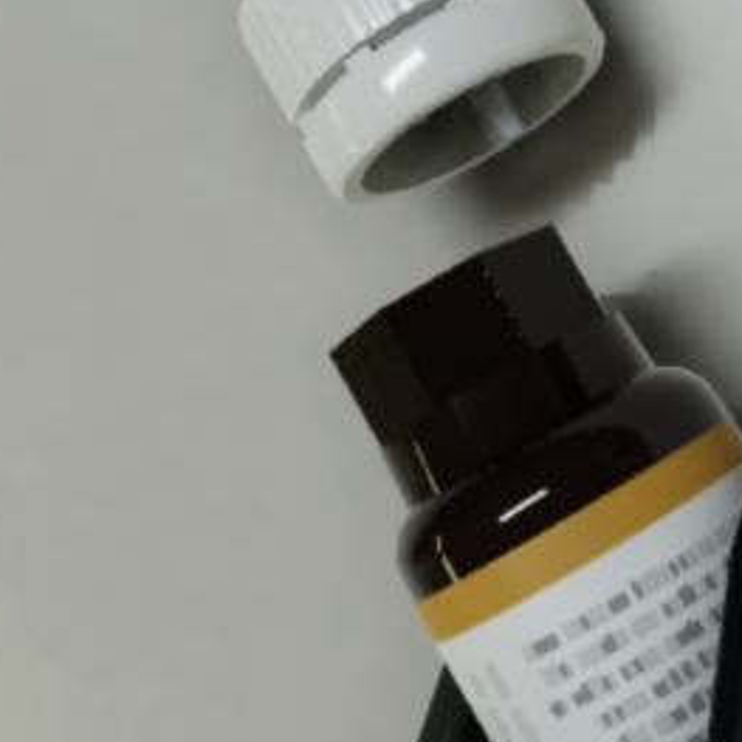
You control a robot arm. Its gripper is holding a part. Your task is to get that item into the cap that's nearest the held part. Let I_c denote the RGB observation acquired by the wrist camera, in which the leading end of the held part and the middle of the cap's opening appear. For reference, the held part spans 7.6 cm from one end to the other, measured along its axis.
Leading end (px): (448, 291)
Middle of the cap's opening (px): (475, 125)
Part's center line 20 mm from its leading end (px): (599, 552)
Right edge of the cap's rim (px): (587, 62)
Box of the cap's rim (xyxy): [361, 53, 585, 193]
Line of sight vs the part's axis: 81 deg
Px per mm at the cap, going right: 13.8
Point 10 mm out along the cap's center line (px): (544, 243)
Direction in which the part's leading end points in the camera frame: [-0.51, -0.86, 0.07]
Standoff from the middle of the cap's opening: 10.5 mm
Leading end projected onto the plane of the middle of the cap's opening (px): (371, 157)
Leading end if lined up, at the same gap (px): (548, 250)
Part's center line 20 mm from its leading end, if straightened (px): (599, 552)
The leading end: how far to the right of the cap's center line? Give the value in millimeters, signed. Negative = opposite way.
-7.4
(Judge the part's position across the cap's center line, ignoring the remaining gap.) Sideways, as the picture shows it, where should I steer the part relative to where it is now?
Further right
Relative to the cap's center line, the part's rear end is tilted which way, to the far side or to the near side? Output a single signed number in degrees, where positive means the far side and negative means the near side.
1
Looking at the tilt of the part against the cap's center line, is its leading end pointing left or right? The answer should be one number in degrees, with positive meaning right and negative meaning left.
0
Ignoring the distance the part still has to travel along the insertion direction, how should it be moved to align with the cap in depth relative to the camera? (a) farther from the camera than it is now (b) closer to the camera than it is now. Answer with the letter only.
a
